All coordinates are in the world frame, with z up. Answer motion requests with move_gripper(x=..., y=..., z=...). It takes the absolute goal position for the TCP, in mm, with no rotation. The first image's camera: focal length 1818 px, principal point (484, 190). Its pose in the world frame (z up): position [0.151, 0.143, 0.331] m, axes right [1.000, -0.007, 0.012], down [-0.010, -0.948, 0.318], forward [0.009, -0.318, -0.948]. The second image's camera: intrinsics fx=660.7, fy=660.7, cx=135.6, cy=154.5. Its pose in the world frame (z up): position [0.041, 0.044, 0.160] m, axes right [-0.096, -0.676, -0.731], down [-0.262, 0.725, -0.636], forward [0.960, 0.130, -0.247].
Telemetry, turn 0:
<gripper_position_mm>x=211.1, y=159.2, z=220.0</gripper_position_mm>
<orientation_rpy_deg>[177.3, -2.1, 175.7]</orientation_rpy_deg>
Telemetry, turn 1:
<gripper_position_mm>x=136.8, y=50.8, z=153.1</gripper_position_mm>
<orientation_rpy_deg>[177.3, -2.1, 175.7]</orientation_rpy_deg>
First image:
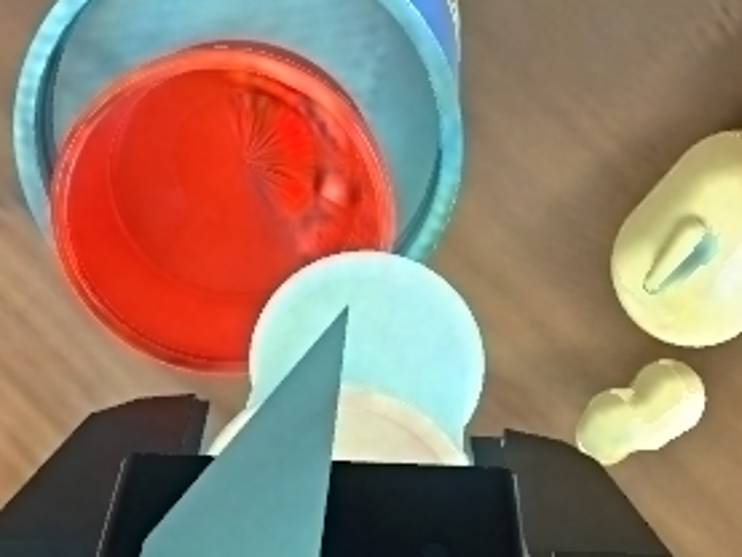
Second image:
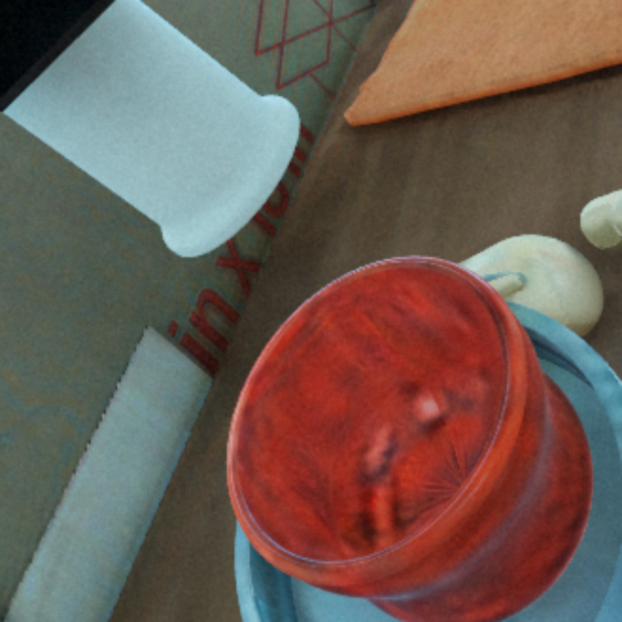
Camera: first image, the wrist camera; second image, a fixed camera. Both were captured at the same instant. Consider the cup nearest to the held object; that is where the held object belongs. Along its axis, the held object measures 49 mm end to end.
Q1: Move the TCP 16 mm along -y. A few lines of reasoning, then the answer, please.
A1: Now at x=136.8, y=50.8, z=153.1
Move by x=0.0, y=-16.0, z=0.0
x: 136.8 + 0.0 = 136.8
y: 50.8 - 16.0 = 34.8
z: 153.1 + 0.0 = 153.1
Final answer: move_gripper(x=136.8, y=34.8, z=153.1)
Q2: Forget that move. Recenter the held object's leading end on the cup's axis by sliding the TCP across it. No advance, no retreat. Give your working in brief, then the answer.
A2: Now at x=136.8, y=50.8, z=153.1
Move by x=-21.0, y=9.9, z=0.0
x: 136.8 - 21.0 = 115.8
y: 50.8 + 9.9 = 60.7
z: 153.1 + 0.0 = 153.1
Final answer: move_gripper(x=115.8, y=60.7, z=153.1)
